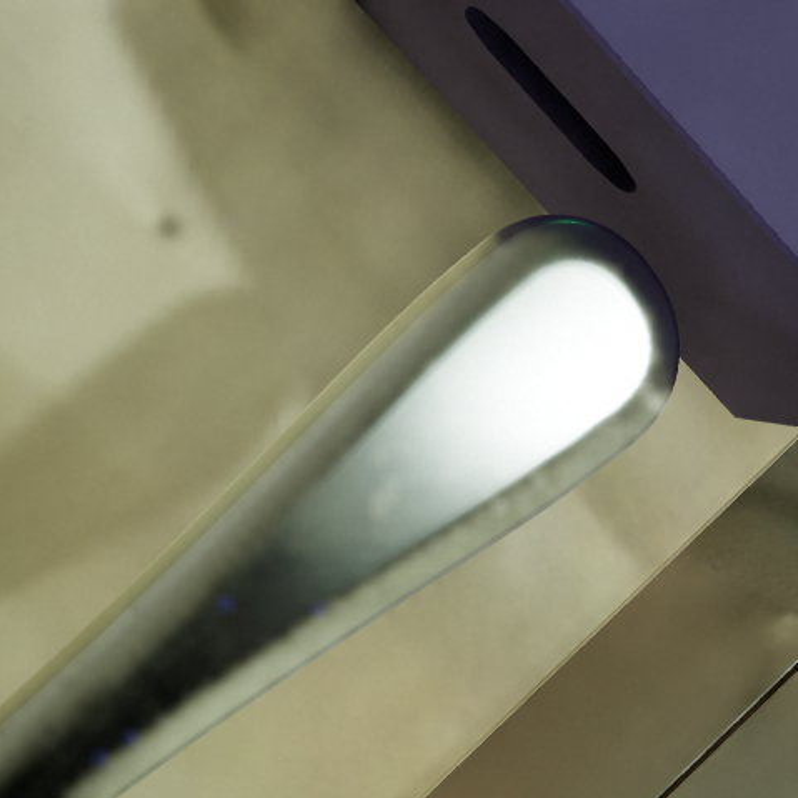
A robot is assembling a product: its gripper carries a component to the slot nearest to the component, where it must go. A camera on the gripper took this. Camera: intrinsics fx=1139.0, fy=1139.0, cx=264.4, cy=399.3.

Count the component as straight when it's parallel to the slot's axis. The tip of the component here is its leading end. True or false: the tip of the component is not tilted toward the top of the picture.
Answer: True

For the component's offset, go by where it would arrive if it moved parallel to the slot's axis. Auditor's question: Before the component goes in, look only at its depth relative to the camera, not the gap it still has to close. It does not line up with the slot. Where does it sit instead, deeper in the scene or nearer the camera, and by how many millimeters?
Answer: Nearer the camera, 1 mm

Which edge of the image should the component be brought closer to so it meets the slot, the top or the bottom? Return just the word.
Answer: top

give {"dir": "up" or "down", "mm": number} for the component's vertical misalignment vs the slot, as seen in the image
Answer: {"dir": "down", "mm": 19}

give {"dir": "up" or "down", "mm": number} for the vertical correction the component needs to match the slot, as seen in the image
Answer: {"dir": "up", "mm": 19}

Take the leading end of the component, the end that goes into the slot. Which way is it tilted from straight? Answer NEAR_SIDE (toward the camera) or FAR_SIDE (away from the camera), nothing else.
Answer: FAR_SIDE

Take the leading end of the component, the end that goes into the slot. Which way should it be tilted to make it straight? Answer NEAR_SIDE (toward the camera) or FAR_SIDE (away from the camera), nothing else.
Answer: NEAR_SIDE

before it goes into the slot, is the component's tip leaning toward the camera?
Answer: no
